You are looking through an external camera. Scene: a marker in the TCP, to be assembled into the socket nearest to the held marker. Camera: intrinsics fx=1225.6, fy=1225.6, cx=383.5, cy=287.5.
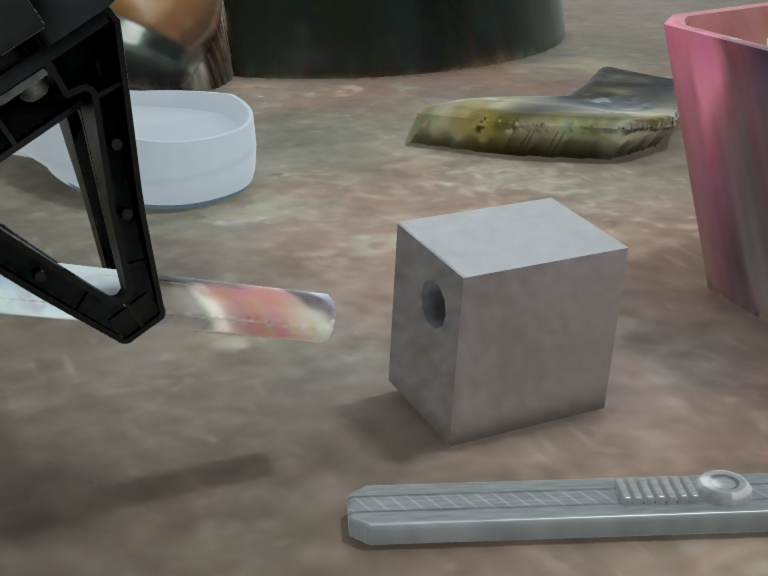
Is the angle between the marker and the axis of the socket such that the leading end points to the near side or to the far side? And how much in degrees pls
Far side, 5°

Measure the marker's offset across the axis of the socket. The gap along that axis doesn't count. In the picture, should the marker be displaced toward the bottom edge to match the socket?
Yes

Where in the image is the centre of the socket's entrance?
[433, 304]

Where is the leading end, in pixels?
[324, 318]

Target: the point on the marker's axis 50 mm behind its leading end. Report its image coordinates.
[153, 300]

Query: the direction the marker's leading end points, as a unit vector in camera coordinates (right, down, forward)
[0.87, 0.10, 0.47]

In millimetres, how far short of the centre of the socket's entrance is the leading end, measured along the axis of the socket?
35 mm

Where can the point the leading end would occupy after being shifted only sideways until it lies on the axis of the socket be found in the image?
[325, 324]

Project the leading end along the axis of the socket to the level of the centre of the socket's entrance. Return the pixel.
[431, 298]

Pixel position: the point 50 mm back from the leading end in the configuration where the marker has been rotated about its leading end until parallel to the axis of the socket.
[151, 351]

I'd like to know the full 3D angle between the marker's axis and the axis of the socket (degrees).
16°
